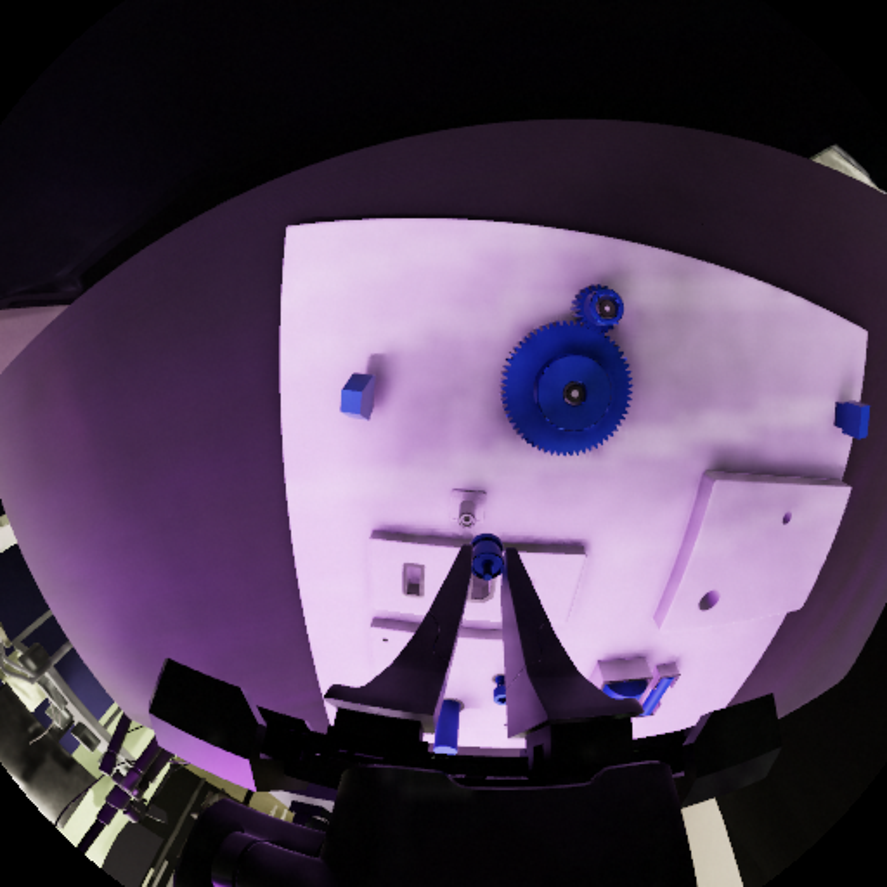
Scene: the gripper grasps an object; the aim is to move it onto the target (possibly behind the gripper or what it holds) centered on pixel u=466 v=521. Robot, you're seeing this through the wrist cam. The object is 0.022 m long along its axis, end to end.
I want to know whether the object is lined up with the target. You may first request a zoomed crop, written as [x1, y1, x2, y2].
[410, 460, 590, 640]
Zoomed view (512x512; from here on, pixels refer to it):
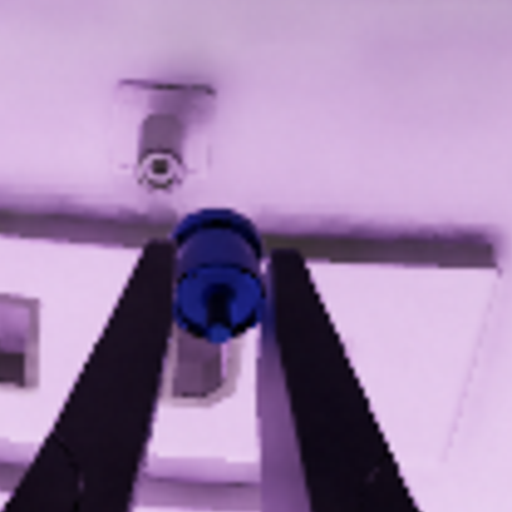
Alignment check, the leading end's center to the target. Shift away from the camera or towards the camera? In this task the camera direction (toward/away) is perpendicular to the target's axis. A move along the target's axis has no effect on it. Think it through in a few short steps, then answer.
Leading end at (214, 247), target at (159, 172)
Gap along the axis ≈ 19.3 mm
Pushed straight on, it lands at (212, 186)
Its miss has a component of 13.2 px away from the camera
Scale that way ≈ 5.33 px/mm
Offset = 13.2 / 5.33 = 2.5 mm
Final answer: Towards
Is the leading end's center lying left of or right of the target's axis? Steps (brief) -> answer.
Leading end at (214, 247), target at (159, 172)
Gap along the axis ≈ 19.3 mm
Pushed straight on, it lands at (212, 186)
Its miss has a component of 52.6 px right
Scale that way ≈ 6.01 px/mm
Offset = 52.6 / 6.01 = 8.8 mm
Final answer: Right
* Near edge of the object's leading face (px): (215, 204)
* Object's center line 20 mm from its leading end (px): (219, 325)
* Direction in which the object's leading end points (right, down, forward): [0.07, -0.28, 0.96]
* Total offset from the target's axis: 9.1 mm
